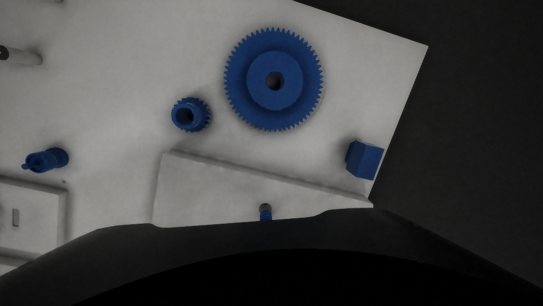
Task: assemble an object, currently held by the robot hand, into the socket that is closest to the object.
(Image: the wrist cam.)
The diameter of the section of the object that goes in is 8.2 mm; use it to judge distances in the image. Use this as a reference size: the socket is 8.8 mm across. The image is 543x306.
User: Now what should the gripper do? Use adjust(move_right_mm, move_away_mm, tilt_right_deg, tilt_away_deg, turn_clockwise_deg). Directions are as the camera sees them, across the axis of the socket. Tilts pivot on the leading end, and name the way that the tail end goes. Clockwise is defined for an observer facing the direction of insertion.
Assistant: adjust(-0.1, -2.6, 0, -1, 0)
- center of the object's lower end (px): [265, 214]
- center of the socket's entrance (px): [265, 209]
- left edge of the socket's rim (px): [258, 209]
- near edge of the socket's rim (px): [265, 203]
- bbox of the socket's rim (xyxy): [259, 203, 271, 214]
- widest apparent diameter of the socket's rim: 13 px
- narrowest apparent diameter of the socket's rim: 11 px
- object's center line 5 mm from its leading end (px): [265, 218]
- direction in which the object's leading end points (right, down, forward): [-0.04, -0.25, 0.97]
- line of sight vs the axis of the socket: 29°
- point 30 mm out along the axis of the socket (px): [266, 235]
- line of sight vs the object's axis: 31°
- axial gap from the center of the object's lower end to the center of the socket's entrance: 3.1 mm
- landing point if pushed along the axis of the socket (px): [265, 212]
